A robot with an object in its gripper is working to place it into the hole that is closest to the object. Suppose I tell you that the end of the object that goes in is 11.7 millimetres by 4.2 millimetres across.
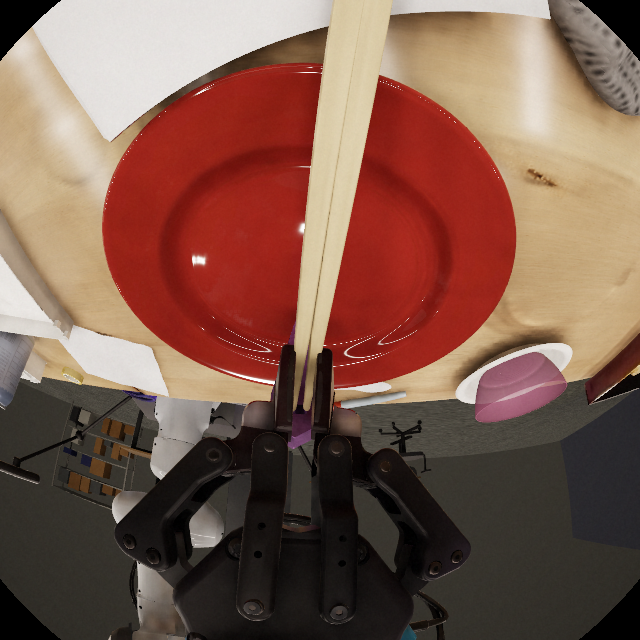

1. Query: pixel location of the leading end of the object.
(299, 407)
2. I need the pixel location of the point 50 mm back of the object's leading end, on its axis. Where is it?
(307, 351)
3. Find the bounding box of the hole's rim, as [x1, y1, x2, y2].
[283, 404, 307, 414]
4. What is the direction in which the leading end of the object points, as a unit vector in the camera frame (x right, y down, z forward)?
[-0.12, 0.72, 0.68]
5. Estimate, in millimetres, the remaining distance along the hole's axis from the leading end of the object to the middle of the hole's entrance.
4 mm
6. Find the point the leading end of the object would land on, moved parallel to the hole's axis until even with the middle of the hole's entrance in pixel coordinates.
(299, 410)
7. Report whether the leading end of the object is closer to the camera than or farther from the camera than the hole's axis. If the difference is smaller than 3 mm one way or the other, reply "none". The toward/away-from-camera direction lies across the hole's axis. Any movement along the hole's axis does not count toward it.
none
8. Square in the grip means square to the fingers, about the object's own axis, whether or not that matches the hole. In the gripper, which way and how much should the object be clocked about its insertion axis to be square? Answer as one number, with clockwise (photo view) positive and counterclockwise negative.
7.4°
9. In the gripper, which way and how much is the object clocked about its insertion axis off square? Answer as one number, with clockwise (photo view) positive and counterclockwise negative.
-7.4°
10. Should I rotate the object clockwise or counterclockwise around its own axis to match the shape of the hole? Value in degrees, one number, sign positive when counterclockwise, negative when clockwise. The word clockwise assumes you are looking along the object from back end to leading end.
-6.1
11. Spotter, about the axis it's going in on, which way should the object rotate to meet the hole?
Clockwise
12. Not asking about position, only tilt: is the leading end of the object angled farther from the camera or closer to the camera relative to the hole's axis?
Closer
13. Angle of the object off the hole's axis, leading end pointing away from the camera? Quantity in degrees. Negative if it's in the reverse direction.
-10.1
